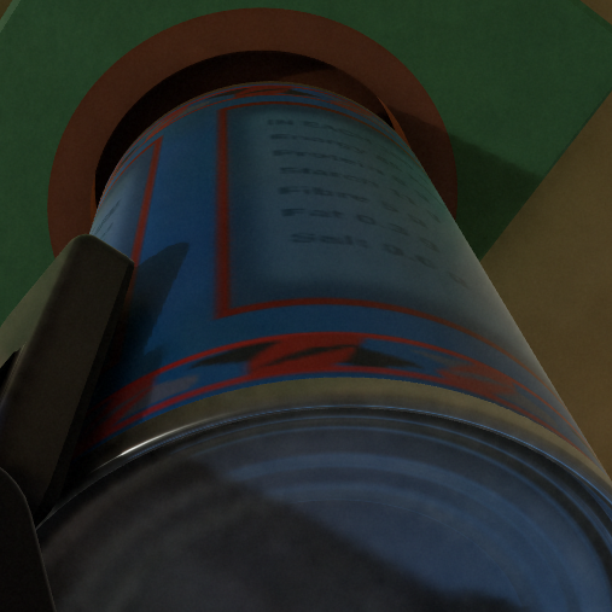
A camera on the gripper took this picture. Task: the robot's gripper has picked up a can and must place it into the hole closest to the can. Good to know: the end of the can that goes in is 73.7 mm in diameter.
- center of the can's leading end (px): (269, 246)
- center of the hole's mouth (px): (259, 212)
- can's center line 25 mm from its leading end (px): (275, 301)
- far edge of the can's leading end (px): (307, 388)
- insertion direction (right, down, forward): [-0.15, -0.30, 0.94]
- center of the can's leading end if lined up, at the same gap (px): (264, 234)
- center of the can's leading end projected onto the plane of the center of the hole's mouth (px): (263, 224)
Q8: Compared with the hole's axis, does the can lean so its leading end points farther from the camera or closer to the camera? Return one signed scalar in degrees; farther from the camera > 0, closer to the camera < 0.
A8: 0
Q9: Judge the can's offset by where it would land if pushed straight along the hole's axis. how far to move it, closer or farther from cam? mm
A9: closer, 3.0 mm
